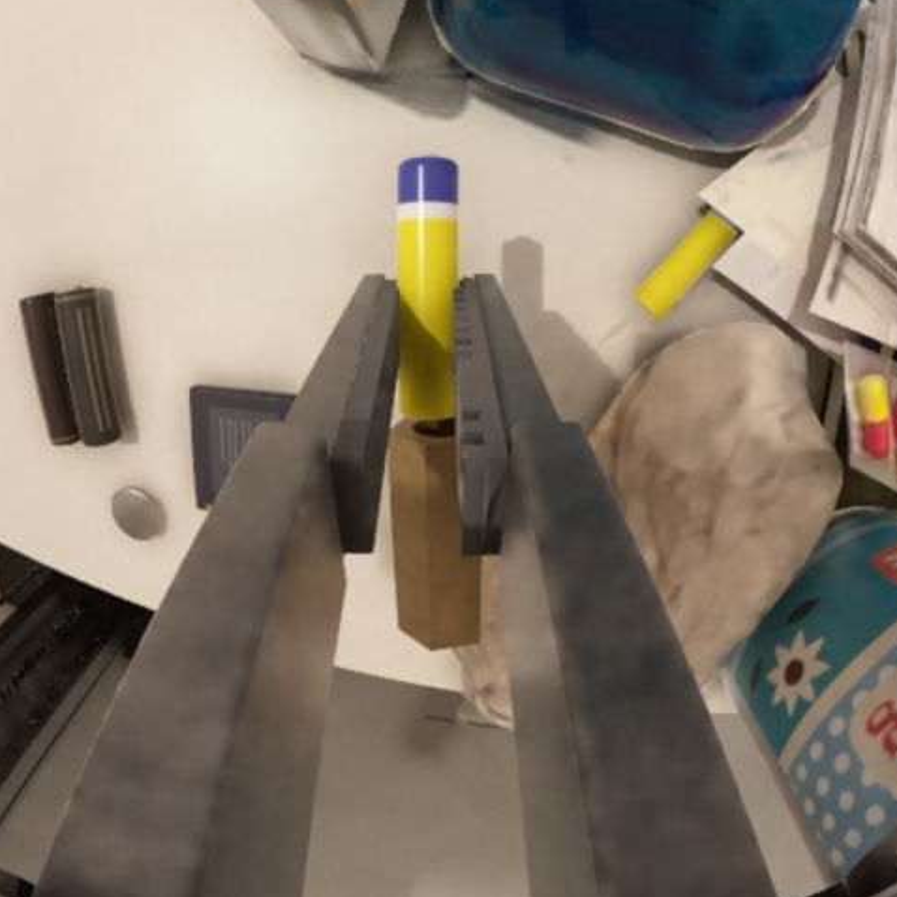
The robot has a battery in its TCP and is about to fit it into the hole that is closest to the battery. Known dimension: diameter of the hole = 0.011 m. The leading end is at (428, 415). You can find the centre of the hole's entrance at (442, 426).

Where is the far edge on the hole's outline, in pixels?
(441, 417)
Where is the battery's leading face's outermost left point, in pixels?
(398, 415)
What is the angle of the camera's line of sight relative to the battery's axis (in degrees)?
77 degrees
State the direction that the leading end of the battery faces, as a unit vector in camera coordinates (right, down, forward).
[0.00, 0.99, 0.15]
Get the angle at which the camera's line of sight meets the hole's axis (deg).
71 degrees
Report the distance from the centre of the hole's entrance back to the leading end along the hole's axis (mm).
3.4 mm
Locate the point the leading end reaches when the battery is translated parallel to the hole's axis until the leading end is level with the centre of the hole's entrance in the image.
(428, 433)
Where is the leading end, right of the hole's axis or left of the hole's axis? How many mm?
Left, 2.4 mm
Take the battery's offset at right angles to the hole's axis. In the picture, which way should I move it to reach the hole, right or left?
right
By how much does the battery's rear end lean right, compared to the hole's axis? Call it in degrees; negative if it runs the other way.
1
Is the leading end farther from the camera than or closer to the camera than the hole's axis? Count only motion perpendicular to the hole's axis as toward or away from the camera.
Closer
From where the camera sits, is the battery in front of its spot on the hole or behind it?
in front
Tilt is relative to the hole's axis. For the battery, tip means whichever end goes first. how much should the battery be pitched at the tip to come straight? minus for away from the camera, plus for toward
-4°
